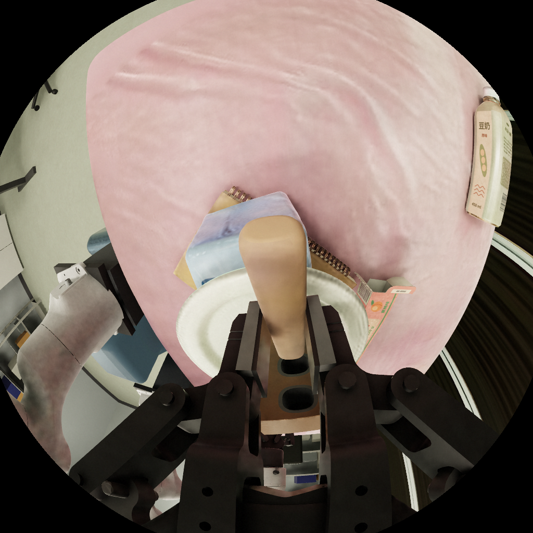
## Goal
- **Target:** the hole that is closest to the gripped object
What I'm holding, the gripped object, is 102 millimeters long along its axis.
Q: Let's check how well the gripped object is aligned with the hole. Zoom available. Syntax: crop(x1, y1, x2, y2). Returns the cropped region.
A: crop(190, 200, 370, 380)
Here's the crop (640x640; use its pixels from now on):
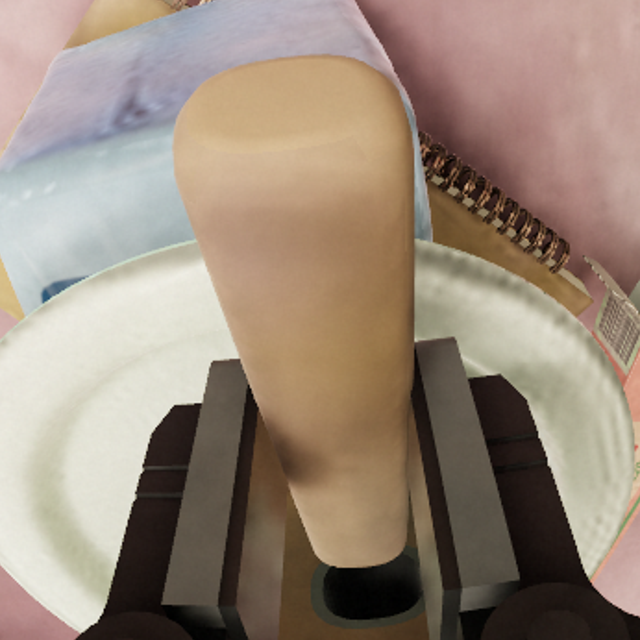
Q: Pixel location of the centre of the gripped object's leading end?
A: (359, 535)
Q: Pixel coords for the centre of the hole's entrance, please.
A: (372, 585)
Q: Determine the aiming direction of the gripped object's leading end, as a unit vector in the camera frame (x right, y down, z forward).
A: [0.15, 0.65, 0.74]
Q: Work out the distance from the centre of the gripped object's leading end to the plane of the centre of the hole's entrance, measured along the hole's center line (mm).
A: 22
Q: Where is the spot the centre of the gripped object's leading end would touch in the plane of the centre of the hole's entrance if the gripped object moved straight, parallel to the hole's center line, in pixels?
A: (371, 594)
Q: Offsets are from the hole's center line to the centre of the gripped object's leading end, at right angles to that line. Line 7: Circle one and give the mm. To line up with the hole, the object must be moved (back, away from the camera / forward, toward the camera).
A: Back, away from the camera, 2 mm
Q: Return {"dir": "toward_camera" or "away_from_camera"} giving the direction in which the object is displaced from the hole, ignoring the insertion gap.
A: {"dir": "toward_camera"}
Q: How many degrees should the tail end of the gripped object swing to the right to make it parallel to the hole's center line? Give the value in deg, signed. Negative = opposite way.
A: -1
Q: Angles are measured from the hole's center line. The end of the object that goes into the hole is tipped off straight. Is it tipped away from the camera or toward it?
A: away
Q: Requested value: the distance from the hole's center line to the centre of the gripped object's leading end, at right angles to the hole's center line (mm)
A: 2
